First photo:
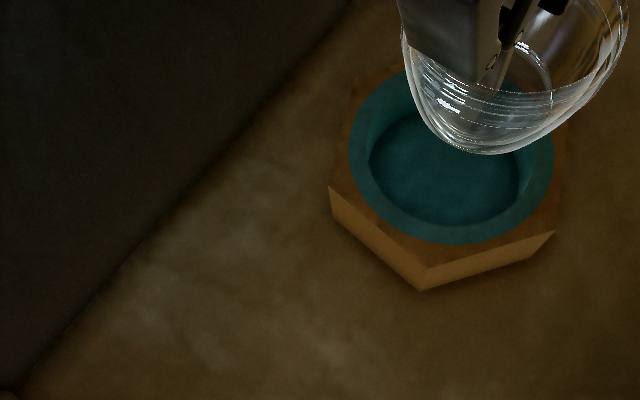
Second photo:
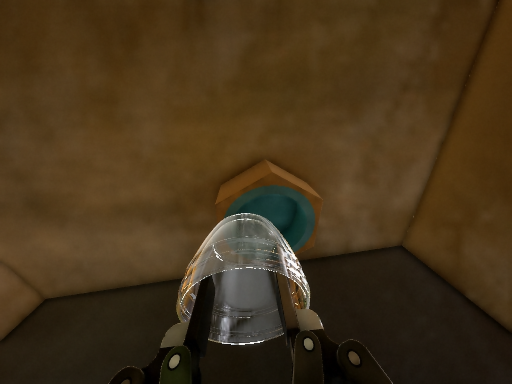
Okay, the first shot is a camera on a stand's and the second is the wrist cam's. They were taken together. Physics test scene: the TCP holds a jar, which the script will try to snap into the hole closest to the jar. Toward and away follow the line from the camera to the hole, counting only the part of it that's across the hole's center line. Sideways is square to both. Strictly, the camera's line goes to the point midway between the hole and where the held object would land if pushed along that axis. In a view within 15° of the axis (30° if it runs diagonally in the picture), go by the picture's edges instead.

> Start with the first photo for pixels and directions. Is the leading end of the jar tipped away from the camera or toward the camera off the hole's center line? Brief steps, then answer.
If it were straight, the jar would be seen about 33° from end-on
It's seen about 34° from end-on
Its back end leans 34 - 33 = 1° away from the camera, so its leading end points toward the camera
So: toward
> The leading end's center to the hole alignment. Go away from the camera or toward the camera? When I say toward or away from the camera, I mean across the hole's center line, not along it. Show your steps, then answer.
The first photo: leading end at (482, 96), hole at (449, 147)
The second photo: leading end at (245, 239), hole at (269, 228)
Let g be the gap along the axis, d the offset away from the first photo's camera, and s the offset to the right in the first photo
s ≈ 7.7 mm
In the first photo it looks 27.8 mm out along the axis: 0.46 g + 0.89 d - 0.03 s = 27.8
In the second photo it looks 5.3 mm out along the axis: 0.64 g + 0.13 d - 0.76 s = 5.3
Solving: g = 12.3 mm, d = 25.1 mm
So: toward
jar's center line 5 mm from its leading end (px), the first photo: (484, 90)
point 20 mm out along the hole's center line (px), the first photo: (455, 128)
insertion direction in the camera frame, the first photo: [0.08, 0.36, 0.93]
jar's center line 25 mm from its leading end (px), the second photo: (245, 260)
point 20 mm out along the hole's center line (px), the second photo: (273, 241)
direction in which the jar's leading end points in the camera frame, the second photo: [-0.05, -0.42, 0.90]
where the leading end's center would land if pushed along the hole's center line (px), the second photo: (245, 231)
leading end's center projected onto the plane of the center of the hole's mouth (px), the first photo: (478, 108)
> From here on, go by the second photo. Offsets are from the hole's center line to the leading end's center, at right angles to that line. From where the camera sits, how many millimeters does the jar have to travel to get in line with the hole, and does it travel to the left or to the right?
26.4 mm, to the right
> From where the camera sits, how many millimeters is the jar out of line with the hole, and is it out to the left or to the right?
26.4 mm, to the left
